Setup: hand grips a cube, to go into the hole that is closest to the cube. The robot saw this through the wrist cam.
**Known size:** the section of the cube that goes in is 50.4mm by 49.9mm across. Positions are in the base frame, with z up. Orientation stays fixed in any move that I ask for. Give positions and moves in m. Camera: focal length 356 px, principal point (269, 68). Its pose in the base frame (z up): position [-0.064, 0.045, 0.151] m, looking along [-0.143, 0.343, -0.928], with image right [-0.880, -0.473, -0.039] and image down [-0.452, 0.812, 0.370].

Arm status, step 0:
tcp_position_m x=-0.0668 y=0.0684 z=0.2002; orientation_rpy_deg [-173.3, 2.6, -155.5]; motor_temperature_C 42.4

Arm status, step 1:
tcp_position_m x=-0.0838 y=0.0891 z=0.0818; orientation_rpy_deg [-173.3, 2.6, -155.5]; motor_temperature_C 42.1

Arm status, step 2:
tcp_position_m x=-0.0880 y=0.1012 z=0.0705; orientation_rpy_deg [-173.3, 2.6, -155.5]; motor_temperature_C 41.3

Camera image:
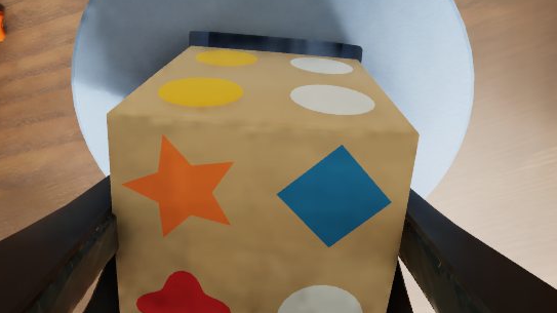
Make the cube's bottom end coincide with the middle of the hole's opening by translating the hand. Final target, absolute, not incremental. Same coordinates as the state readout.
x=-0.0869 y=0.0981 z=0.0682
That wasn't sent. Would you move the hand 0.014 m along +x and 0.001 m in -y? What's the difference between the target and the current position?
x=0.0140 y=-0.0010 z=0.0000
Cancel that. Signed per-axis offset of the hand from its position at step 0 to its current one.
x=-0.0212 y=0.0328 z=-0.1297
